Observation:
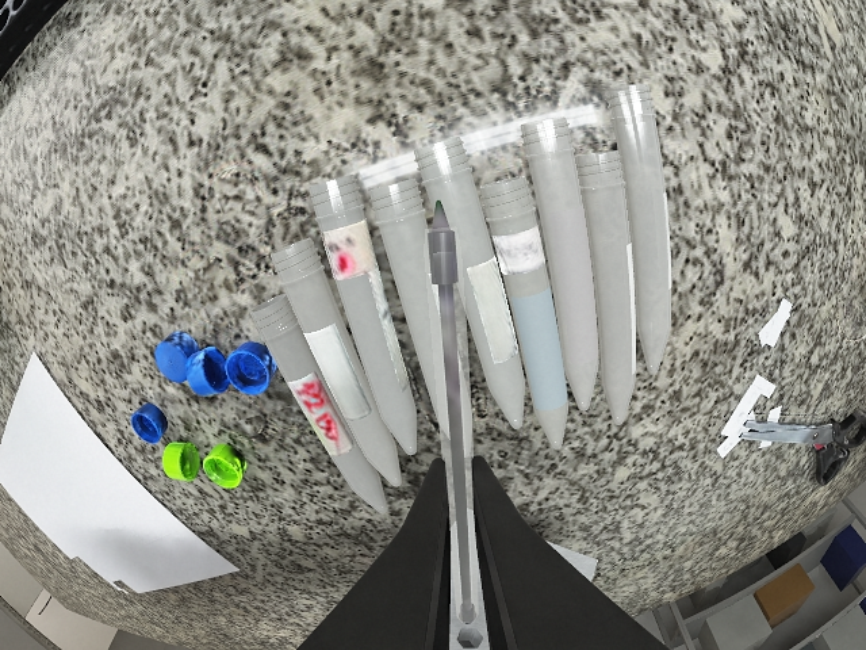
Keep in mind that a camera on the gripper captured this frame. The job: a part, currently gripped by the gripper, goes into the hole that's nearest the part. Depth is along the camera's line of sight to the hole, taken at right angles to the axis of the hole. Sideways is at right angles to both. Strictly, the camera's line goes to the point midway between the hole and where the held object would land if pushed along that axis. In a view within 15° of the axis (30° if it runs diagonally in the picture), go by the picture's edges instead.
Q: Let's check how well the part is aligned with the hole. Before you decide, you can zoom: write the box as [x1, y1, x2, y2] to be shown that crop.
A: [390, 510, 530, 650]
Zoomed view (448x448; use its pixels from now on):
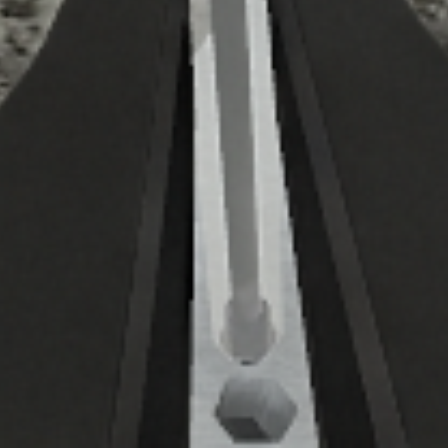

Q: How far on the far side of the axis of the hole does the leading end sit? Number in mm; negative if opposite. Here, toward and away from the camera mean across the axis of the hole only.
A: +1.6

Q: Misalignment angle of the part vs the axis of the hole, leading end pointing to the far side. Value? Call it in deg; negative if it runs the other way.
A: -1.0

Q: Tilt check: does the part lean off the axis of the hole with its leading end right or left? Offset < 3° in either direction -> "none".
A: Right

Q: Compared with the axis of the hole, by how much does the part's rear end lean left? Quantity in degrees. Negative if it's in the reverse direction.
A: +12.5
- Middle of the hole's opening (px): x=254, y=409
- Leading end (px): x=248, y=345
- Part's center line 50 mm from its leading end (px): x=232, y=75
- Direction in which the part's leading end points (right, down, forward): [0.08, 0.96, 0.27]
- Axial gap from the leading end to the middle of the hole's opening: 13.9 mm
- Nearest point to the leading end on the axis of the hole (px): x=275, y=366
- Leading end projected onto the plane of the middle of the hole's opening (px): x=229, y=388
